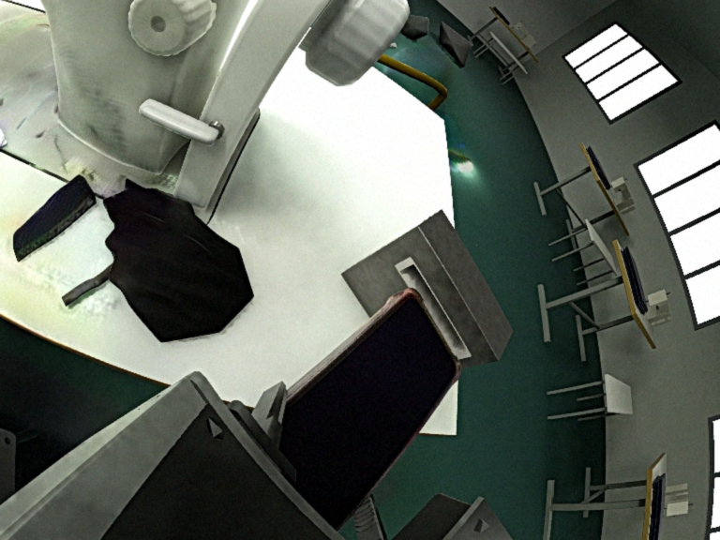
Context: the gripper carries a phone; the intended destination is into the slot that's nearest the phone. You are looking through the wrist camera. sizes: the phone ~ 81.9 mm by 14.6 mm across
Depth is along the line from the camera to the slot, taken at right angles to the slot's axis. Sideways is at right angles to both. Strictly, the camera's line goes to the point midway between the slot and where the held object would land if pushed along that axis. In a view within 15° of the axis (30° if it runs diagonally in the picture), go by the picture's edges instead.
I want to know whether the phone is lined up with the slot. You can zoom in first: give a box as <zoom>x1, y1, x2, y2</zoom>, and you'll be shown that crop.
<zoom>190, 160, 540, 510</zoom>
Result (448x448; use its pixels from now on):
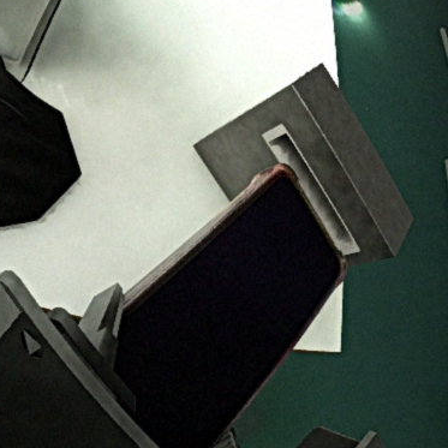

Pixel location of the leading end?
(312,216)

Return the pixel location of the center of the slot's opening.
(312,194)

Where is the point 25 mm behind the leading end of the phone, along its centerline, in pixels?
(291,241)

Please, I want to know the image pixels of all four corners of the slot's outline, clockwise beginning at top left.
(268,142), (286,132), (355,244), (335,249)

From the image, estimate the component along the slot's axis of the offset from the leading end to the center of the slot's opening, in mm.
13.8 mm

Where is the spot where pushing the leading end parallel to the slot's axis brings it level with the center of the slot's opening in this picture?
(321,204)

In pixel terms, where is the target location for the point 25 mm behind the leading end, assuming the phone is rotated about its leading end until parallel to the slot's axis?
(291,241)

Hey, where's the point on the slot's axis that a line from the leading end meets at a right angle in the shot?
(302,205)

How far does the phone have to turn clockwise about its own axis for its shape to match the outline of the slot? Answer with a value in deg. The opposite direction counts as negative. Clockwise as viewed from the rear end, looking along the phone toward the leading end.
-1

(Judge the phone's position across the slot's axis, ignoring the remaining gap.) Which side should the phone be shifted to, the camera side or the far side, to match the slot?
The camera side, 2.0 mm.

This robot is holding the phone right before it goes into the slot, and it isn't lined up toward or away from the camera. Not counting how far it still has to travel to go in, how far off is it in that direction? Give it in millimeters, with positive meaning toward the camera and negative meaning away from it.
-2.0 mm
